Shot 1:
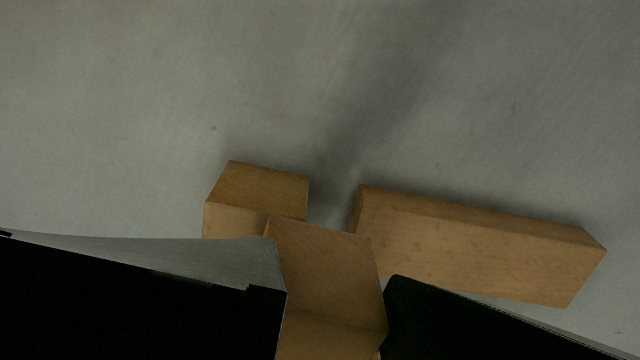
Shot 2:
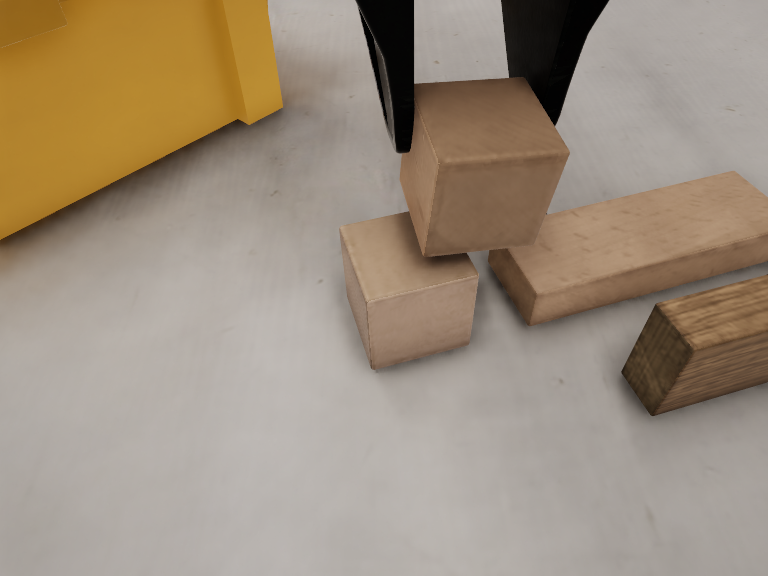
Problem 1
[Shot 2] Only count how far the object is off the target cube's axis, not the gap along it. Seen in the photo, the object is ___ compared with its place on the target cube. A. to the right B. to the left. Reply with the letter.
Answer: A

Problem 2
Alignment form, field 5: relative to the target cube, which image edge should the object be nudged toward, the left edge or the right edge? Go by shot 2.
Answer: Left edge

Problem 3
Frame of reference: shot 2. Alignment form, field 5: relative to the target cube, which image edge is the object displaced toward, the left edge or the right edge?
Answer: Right edge

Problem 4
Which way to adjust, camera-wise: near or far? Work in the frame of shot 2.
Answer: Near.

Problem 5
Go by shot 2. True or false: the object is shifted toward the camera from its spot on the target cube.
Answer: False

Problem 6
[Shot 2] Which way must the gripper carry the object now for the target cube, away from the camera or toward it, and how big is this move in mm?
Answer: Toward the camera, 10.3 mm.

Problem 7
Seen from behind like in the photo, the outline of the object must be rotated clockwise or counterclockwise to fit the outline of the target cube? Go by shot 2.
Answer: counterclockwise

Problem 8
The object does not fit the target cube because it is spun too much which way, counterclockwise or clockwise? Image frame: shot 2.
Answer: clockwise

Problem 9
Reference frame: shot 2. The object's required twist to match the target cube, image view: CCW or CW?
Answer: CCW

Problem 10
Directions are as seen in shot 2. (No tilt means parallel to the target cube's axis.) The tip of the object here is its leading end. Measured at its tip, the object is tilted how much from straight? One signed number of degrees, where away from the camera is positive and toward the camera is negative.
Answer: +4°

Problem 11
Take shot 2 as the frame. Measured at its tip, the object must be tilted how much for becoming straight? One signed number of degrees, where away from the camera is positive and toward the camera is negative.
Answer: -4°

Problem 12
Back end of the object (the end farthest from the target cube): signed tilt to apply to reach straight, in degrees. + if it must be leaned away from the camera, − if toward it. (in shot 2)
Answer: 4°

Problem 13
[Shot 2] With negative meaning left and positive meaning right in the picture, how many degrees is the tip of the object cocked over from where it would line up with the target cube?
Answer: -5°

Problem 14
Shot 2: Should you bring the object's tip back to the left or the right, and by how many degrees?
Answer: The right, 5°

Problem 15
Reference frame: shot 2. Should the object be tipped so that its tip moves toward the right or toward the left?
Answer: Its tip should move toward the right.
